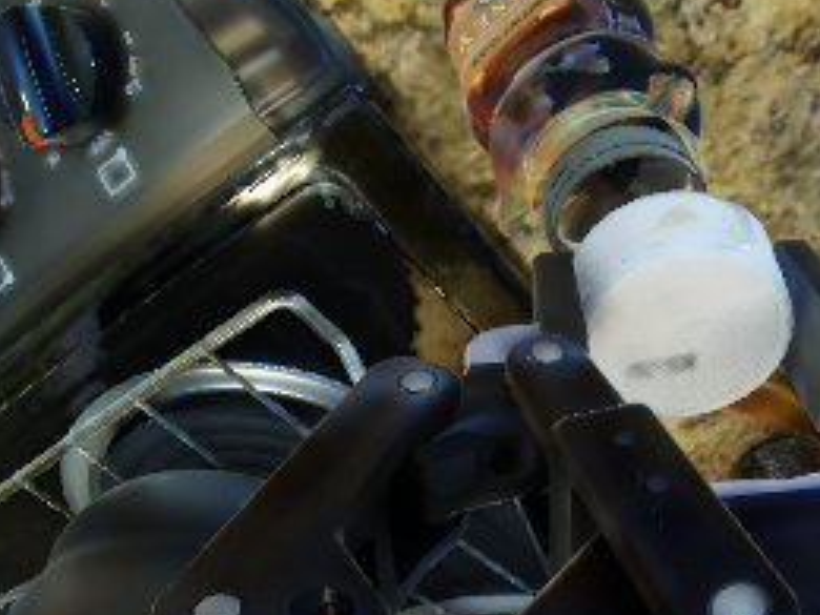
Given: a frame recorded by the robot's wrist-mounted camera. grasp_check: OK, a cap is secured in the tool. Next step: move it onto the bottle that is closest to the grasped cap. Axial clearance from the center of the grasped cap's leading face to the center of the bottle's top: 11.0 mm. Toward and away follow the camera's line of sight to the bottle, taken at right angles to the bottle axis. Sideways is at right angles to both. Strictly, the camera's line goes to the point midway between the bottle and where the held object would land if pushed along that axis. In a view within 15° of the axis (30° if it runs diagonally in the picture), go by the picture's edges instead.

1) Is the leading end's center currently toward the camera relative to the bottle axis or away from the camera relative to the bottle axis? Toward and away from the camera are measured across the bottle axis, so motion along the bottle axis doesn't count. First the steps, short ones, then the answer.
Leading end at x=671, y=278, bottle at x=633, y=225
Gap along the axis ≈ 11.0 mm
Pushed straight on, it lands at x=656, y=248
Its miss has a component of 30.3 px away from the camera
Scale that way ≈ 3.93 px/mm
Offset = 30.3 / 3.93 = 7.7 mm
=> Away
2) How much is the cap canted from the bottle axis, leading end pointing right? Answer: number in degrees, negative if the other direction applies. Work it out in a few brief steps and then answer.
Leading end at x=671, y=278
10 mm back along its center line: x=680, y=311
If it were straight, that would be at x=686, y=309
The difference has a component of 6.3 px left
At about 5.34 px/mm, that's 6.3 / 5.34 = 1.2 mm
Its back end leans asin(1.2 / 10) = 7° that way, so its leading end points right
=> 7
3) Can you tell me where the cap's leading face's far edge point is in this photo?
x=703, y=347
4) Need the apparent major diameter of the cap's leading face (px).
207 px
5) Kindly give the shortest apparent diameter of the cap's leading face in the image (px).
162 px
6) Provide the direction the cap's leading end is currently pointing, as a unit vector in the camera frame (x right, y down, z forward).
[-0.02, -0.54, 0.84]
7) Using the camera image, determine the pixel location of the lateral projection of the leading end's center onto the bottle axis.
x=647, y=256
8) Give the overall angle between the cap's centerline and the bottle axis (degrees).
7°
